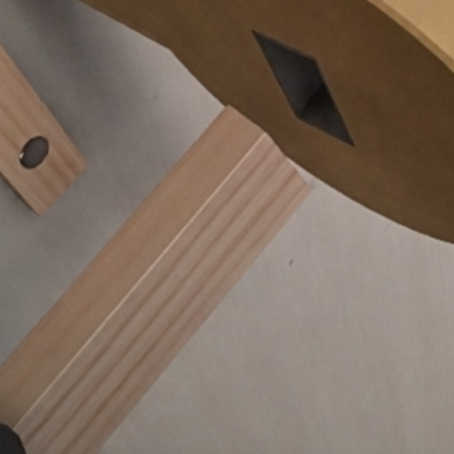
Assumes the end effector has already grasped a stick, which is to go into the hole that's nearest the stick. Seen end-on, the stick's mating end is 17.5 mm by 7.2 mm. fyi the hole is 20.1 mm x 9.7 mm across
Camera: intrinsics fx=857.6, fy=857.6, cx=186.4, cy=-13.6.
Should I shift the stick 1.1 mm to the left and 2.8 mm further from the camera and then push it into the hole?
No. Swing the stick's rear end 3 deg to the right and 8 deg nearer to the camera, pivoting on its leading end. Then make that move, and slide it straight in.
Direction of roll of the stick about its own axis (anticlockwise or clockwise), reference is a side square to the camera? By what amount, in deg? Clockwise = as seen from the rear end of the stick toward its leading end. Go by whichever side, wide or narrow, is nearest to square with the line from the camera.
33 deg anticlockwise
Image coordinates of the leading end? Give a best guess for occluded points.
(272, 148)
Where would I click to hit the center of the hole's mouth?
(305, 90)
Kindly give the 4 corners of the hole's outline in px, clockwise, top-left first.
(255, 34), (314, 60), (351, 143), (297, 115)
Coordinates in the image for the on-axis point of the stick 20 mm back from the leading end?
(169, 269)
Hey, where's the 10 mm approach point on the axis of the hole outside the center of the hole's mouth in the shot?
(262, 147)
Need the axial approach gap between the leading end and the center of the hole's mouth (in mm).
10.0
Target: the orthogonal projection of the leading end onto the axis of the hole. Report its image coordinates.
(261, 147)
